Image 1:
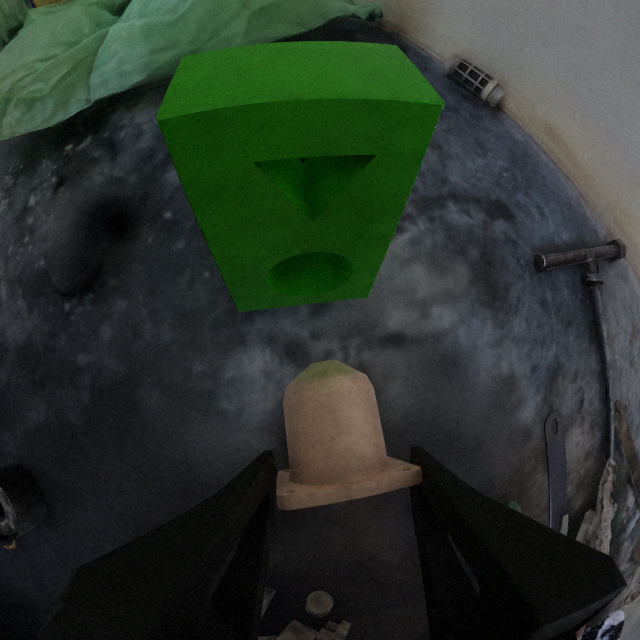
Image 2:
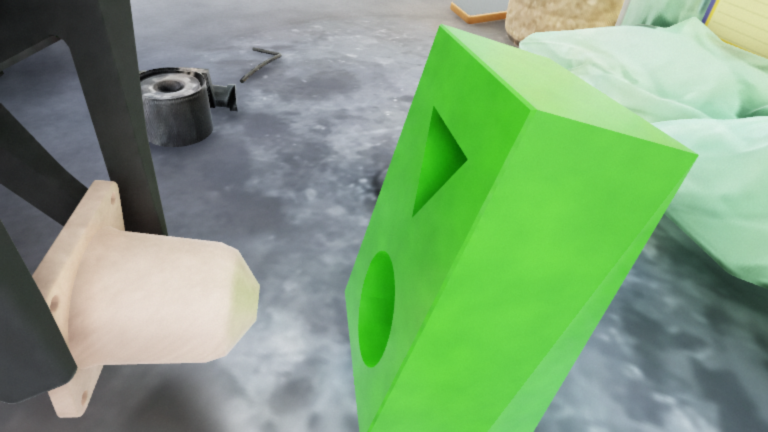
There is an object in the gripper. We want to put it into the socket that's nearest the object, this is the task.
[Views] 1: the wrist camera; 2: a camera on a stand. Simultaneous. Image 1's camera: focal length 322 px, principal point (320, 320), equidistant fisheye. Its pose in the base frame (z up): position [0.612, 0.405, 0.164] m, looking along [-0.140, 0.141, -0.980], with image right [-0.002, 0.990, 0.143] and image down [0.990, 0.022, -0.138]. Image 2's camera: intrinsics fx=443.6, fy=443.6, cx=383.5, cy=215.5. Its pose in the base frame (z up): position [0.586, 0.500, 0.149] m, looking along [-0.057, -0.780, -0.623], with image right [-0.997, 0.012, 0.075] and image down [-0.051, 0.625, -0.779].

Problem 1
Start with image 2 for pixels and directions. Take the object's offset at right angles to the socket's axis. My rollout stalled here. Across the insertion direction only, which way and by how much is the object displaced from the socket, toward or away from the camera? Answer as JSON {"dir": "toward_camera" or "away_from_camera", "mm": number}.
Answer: {"dir": "away_from_camera", "mm": 2}

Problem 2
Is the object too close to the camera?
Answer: No.

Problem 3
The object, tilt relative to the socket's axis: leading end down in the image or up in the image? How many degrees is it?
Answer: up, 3°

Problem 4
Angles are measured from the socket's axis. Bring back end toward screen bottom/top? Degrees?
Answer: Toward screen top, 3°

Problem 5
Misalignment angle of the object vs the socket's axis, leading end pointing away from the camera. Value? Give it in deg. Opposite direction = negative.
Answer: -3

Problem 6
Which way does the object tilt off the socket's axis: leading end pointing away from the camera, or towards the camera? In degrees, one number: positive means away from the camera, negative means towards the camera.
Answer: -3

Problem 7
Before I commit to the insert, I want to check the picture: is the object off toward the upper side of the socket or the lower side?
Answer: It's off toward the lower side in the picture.

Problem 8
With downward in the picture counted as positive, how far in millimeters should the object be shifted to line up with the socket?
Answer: -2 mm
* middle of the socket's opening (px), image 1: (310, 276)
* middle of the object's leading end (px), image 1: (323, 362)
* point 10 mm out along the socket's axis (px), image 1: (314, 301)
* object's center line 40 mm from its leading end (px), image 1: (340, 478)
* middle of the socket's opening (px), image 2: (374, 307)
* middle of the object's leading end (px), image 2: (257, 302)
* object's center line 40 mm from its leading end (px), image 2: (88, 294)
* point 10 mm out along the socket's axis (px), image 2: (340, 303)
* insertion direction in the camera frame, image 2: [0.94, 0.17, 0.29]
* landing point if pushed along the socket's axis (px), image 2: (372, 315)
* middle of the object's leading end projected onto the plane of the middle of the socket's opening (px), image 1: (311, 280)
